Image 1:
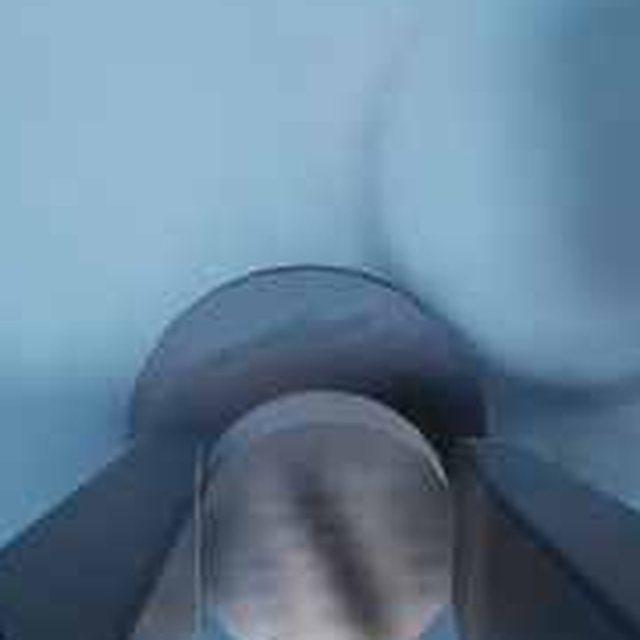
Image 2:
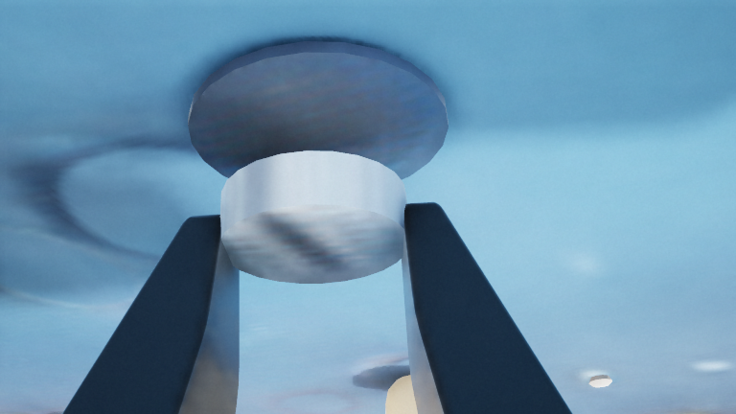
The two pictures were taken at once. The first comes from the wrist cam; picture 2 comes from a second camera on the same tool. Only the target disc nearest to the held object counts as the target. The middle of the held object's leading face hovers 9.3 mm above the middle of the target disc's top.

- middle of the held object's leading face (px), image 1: (320, 512)
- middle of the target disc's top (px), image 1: (306, 442)
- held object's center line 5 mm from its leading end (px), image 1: (325, 542)
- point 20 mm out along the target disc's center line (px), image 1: (323, 559)
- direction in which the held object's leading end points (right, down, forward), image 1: [0.01, -0.26, 0.97]
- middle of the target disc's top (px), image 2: (319, 135)
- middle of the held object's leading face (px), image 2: (314, 198)
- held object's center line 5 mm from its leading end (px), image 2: (315, 240)
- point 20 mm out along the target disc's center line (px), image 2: (323, 296)
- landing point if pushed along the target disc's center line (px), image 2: (313, 127)
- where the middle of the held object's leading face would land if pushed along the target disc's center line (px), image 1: (313, 461)
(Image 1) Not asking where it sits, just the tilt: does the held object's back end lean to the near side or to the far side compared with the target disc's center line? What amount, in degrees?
near side, 1°
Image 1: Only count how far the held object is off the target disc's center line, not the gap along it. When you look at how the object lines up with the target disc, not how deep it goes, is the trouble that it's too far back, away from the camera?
Yes
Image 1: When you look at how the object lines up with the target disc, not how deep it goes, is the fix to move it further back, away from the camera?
No
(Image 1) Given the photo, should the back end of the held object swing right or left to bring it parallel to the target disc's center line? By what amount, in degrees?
0°
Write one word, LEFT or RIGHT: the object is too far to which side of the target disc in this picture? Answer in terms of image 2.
LEFT
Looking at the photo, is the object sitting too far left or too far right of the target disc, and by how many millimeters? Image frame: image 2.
Too far left, 0.7 mm
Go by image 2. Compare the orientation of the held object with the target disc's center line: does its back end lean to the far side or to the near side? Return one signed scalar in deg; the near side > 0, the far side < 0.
-1
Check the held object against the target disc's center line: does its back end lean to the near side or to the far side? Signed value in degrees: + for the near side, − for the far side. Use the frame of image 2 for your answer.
-1
